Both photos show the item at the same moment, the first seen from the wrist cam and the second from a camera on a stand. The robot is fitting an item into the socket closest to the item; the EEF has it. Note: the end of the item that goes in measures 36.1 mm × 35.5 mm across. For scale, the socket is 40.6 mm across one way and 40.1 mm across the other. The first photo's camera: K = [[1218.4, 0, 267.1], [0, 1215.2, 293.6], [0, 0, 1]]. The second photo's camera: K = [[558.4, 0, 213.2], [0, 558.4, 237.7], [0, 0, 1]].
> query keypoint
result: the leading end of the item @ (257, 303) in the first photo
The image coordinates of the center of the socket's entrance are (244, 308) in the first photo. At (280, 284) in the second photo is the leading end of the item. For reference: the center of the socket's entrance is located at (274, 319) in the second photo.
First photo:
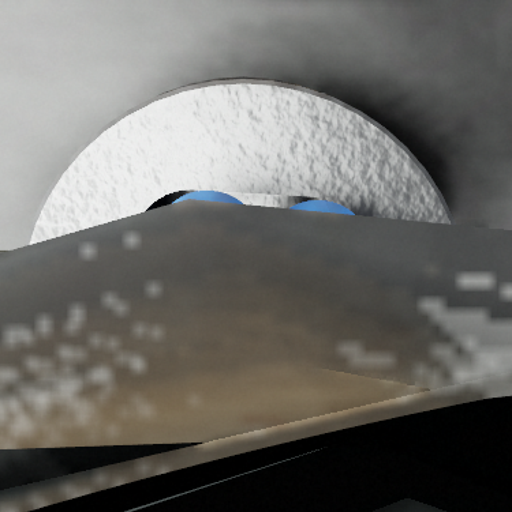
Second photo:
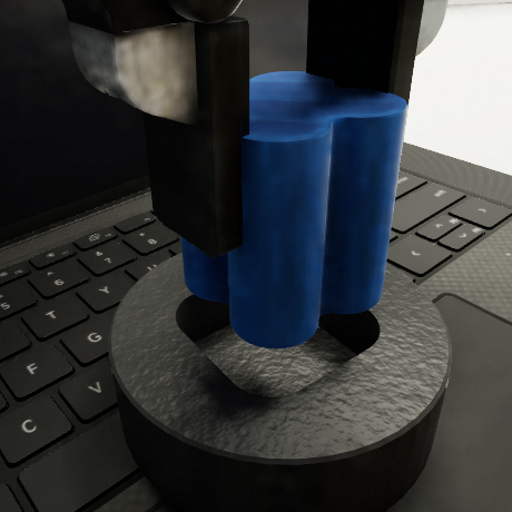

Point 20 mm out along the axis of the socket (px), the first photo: (244, 333)
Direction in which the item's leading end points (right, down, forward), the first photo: [-0.01, -0.21, 0.98]
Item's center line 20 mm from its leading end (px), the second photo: (282, 202)
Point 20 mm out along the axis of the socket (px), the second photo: (276, 248)
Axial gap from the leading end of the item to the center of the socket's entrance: 13.3 mm
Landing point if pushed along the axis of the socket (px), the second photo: (278, 330)
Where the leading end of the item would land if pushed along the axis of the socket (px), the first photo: (256, 287)
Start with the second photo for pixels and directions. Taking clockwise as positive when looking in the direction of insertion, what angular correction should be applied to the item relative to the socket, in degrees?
-2°
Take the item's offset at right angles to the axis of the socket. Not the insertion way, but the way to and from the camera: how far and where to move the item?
4.1 mm farther from the camera
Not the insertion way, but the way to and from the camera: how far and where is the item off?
4.1 mm too close to the camera
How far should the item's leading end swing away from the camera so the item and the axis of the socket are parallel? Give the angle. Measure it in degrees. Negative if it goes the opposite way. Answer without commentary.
1
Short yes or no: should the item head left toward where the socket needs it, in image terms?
Yes
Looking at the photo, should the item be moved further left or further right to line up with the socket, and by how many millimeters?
Further left, 1.0 mm
